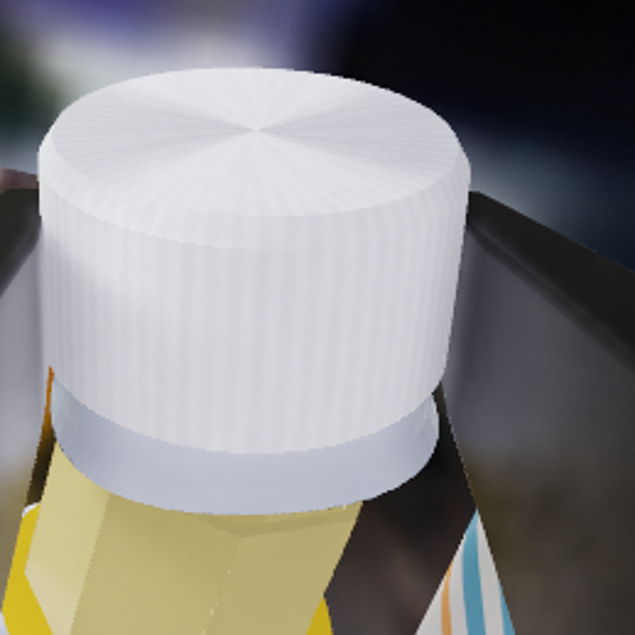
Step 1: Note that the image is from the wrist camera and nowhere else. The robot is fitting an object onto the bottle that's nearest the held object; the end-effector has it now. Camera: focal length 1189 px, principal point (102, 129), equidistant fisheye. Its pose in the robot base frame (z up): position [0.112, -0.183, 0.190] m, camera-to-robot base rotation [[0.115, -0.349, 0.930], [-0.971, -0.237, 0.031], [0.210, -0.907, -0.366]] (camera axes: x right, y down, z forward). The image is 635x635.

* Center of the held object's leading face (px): (243, 393)
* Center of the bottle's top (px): (227, 429)
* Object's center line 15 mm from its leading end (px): (250, 251)
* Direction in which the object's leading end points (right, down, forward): [0.01, 0.93, 0.36]
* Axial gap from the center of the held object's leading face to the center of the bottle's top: 4 mm
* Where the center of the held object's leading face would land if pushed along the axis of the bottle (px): (231, 429)
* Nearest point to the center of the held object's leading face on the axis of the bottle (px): (239, 393)
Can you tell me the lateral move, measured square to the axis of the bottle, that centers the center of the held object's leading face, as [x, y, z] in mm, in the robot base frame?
[-0.1, 0.3, 0.0]
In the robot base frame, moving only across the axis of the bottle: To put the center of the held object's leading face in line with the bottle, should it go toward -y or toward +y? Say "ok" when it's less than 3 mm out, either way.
ok
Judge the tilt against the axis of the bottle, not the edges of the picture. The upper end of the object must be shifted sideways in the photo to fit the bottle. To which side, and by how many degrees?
Right, 12.5°
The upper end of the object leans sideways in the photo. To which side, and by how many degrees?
Left, 12.5°
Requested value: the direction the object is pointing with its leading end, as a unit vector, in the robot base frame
[0.01, -0.22, -0.98]
